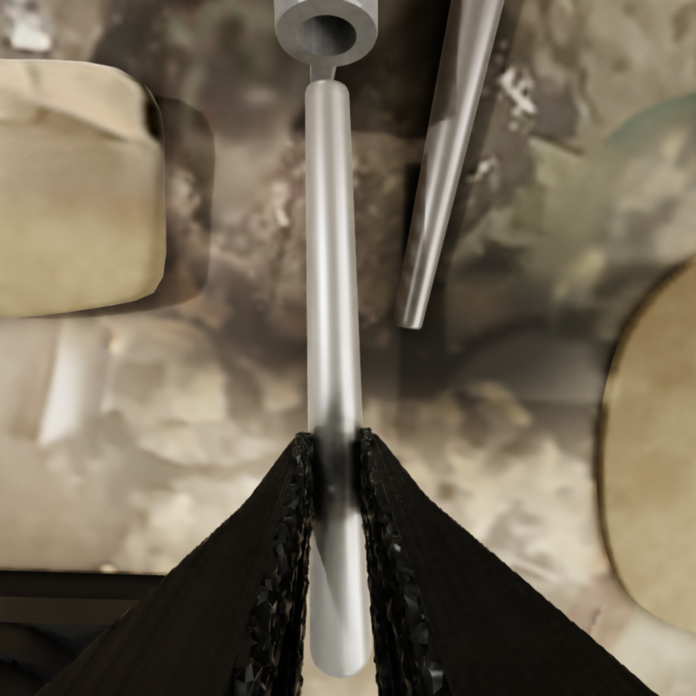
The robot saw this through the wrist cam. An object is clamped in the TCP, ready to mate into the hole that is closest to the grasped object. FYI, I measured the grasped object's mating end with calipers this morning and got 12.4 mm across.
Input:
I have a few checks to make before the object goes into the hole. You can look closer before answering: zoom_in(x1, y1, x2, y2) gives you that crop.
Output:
zoom_in(140, 0, 480, 340)
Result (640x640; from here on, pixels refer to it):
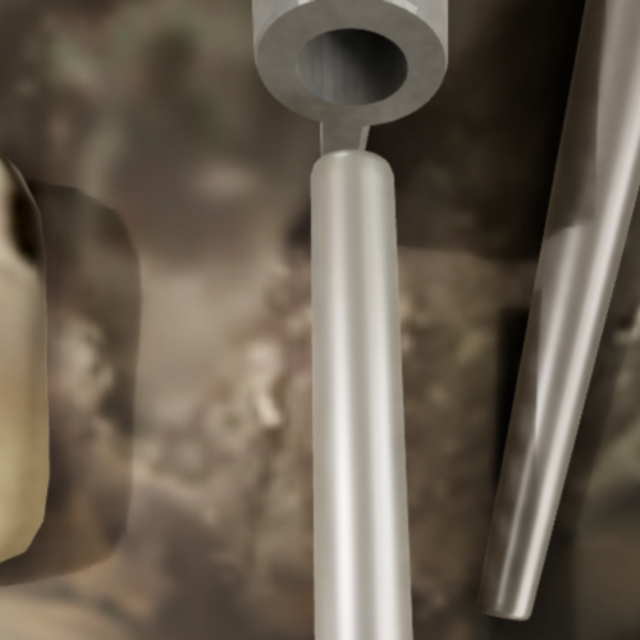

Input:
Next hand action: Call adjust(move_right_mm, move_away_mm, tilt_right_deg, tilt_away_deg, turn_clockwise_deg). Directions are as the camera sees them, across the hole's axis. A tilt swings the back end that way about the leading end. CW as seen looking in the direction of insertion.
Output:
adjust(0.2, -3.9, 0, 1, 0)
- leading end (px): (352, 169)
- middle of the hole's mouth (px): (352, 70)
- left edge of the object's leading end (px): (310, 169)
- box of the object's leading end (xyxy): [310, 144, 393, 191]
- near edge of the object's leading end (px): (351, 144)
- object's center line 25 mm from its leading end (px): (357, 379)
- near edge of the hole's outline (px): (351, 28)
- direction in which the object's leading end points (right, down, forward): [-0.02, -0.99, -0.15]
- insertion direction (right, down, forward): [-0.01, -0.99, -0.17]
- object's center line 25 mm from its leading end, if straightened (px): (356, 379)
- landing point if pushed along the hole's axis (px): (350, 91)
